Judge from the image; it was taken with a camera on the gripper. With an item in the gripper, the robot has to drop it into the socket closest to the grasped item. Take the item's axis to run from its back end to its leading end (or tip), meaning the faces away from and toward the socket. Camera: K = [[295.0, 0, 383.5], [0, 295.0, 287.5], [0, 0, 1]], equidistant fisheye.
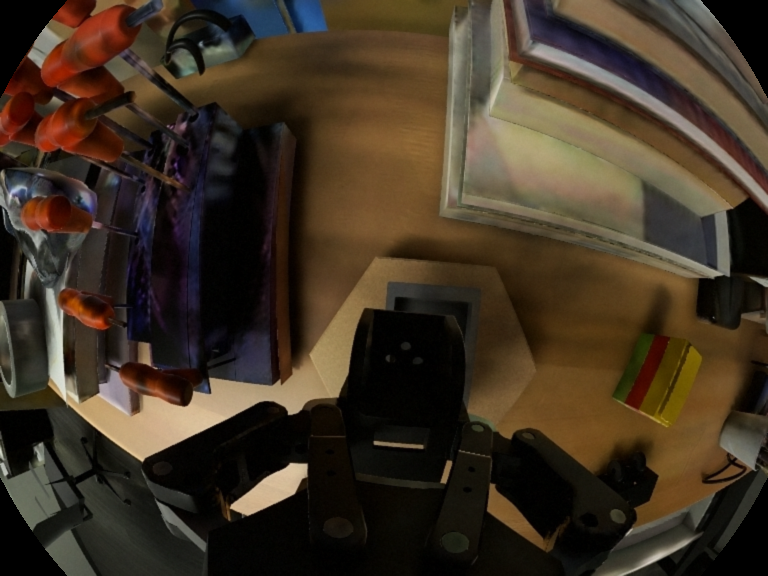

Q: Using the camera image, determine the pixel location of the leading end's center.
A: (401, 383)
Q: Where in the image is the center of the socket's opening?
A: (427, 366)
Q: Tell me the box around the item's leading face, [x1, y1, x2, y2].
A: [356, 306, 454, 442]
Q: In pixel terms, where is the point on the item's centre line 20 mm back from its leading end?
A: (400, 404)
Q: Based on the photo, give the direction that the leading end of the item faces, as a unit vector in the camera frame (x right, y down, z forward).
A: [0.07, -0.20, 0.98]
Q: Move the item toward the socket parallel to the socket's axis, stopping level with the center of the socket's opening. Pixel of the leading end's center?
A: (401, 370)
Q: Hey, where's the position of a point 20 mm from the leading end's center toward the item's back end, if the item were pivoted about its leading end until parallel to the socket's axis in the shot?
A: (400, 396)
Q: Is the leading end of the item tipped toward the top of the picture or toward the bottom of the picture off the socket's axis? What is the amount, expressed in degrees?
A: 13° up
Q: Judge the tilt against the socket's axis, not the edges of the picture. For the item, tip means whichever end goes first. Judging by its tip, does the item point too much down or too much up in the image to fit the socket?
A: up
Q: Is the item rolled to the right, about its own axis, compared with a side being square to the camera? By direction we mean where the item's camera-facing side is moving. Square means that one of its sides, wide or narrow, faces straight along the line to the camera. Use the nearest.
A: Yes
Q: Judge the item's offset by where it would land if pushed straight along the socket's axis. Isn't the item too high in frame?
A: No
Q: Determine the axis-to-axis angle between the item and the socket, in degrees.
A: 13
